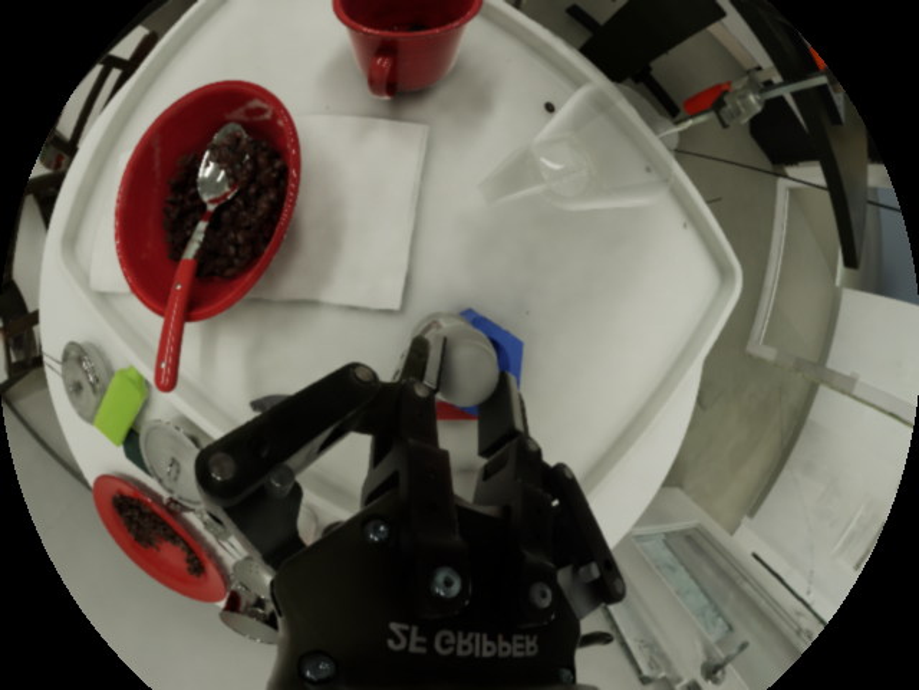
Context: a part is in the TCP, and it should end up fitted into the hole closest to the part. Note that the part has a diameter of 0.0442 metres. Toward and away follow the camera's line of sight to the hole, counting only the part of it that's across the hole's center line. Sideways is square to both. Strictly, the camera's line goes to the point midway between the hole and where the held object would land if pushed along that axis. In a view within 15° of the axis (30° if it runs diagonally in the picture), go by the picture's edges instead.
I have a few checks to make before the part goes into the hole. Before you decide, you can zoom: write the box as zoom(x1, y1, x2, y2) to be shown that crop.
zoom(340, 210, 560, 430)
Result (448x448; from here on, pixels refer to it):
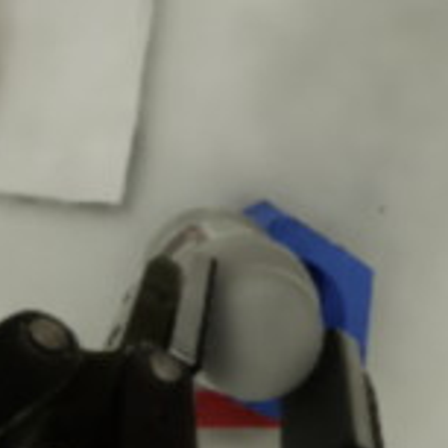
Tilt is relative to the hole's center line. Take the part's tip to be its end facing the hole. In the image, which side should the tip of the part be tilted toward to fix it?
Right
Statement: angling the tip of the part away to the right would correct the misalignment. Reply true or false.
true
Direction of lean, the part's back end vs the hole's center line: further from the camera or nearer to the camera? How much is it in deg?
nearer, 2°
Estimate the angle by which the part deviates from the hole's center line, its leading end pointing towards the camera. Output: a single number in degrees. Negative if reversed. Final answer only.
-2
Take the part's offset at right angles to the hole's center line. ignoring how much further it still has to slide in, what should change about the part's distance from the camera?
make it farther
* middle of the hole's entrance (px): [280, 323]
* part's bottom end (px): [210, 277]
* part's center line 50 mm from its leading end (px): [242, 317]
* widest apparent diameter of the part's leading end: 142 px
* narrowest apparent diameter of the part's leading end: 137 px
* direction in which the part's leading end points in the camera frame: [-0.20, -0.19, 0.96]
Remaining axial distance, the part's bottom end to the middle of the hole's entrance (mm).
Unclear from this far: about 0 to 21 mm. A closer look would settle it.
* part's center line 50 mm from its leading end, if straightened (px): [232, 330]
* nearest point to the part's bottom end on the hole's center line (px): [283, 327]
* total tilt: 4°
